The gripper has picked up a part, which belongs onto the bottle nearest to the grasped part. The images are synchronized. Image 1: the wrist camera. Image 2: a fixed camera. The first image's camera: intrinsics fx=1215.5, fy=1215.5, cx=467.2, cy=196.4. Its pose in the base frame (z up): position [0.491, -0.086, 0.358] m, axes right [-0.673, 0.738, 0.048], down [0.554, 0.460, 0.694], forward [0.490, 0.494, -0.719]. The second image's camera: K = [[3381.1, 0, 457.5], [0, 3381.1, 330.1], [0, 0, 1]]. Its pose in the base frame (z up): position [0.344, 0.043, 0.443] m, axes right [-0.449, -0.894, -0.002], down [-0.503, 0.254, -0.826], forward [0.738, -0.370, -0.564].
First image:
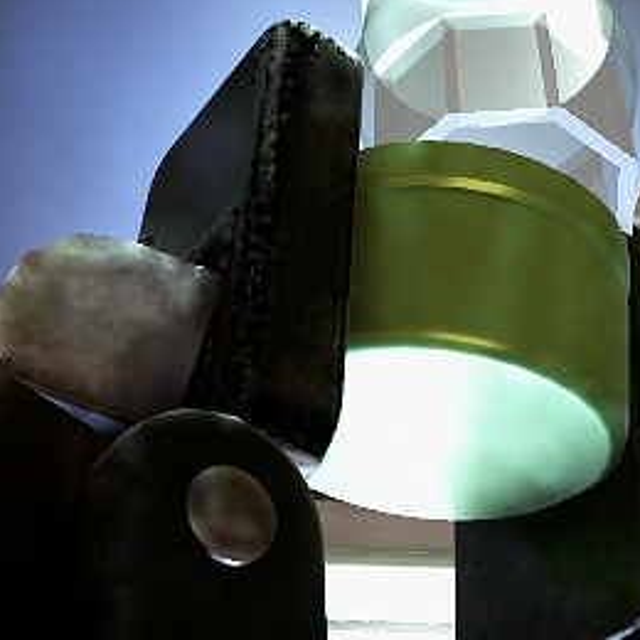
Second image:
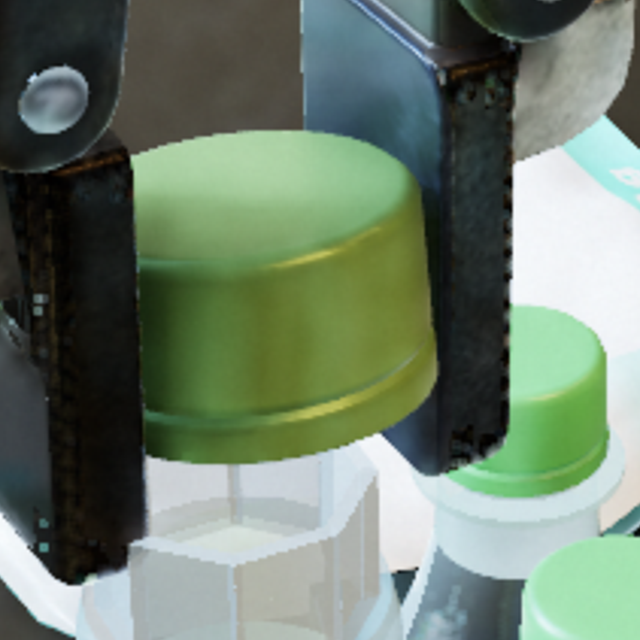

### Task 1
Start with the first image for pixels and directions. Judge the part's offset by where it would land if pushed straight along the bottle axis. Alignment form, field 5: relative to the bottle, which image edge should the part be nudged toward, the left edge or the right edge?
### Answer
Right edge

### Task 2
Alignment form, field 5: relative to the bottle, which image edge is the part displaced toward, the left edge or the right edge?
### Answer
Left edge
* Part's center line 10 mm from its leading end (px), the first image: (438, 368)
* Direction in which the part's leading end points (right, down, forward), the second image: [0.08, 0.91, 0.41]
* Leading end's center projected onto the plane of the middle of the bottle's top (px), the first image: (448, 206)
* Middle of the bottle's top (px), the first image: (506, 208)

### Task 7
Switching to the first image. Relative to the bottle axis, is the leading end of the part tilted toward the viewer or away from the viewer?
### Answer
Toward

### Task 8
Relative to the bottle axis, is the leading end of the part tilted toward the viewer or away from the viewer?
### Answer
Toward
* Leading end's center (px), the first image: (450, 255)
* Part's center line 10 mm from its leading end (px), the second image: (246, 265)
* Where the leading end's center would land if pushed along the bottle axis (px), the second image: (262, 442)
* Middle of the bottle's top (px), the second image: (231, 475)
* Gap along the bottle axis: 0.55 cm
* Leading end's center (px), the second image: (260, 384)

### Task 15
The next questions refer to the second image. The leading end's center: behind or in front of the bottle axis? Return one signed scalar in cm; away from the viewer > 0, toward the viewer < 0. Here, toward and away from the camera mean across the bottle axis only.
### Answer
0.40

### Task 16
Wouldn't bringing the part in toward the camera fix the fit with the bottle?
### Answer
Yes
